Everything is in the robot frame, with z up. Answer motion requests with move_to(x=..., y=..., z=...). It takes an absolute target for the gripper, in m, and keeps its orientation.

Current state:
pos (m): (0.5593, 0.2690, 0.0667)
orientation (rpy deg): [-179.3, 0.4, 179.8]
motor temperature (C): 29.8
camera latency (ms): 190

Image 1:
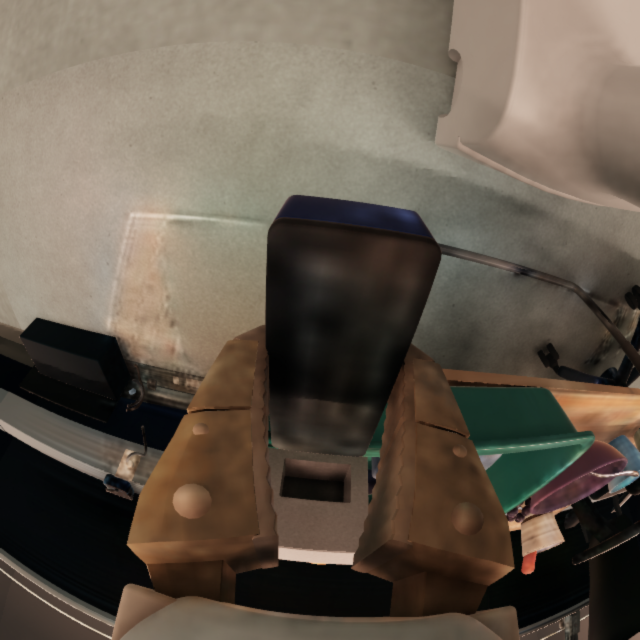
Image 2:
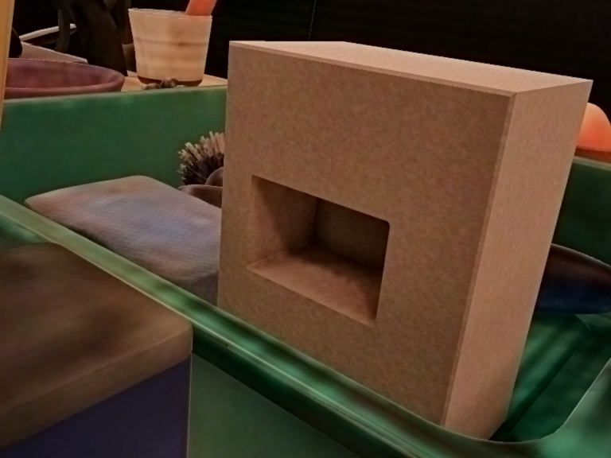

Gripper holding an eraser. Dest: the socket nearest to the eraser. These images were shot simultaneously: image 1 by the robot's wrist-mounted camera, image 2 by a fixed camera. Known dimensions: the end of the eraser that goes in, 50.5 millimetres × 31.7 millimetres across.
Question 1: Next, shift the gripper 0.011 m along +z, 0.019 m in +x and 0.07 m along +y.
move_to(x=0.5783, y=0.3390, z=0.0777)
